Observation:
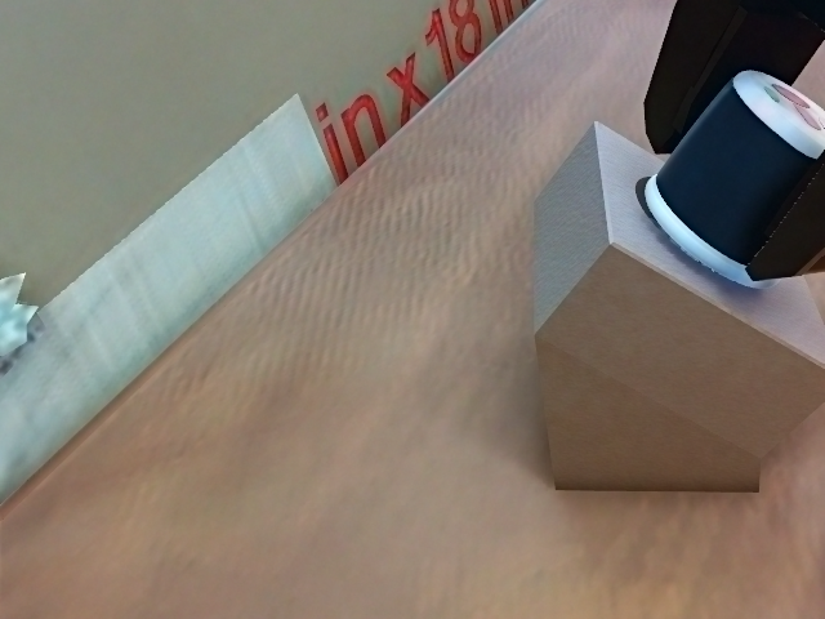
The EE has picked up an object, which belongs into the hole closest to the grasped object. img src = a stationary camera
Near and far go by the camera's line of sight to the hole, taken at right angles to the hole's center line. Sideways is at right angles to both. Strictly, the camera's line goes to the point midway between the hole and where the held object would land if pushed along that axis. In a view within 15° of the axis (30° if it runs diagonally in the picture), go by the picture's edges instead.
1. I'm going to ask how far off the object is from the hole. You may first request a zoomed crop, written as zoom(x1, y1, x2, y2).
zoom(495, 100, 825, 430)
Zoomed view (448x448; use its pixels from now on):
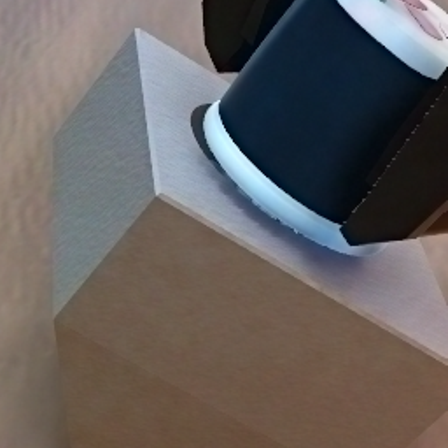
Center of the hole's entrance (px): (281, 175)
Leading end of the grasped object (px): (288, 182)
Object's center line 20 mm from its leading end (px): (381, 79)
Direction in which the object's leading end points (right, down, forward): [-0.50, 0.69, 0.52]
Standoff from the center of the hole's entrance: 2.6 mm
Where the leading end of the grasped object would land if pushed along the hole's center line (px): (276, 195)
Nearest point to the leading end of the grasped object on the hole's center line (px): (292, 162)
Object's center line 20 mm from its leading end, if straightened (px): (381, 79)
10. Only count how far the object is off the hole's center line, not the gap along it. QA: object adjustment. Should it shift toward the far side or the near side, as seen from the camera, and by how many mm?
Far side, 8.5 mm
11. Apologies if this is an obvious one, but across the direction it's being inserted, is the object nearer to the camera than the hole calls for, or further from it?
nearer
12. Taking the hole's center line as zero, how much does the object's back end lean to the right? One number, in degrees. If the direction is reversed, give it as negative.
+0.2
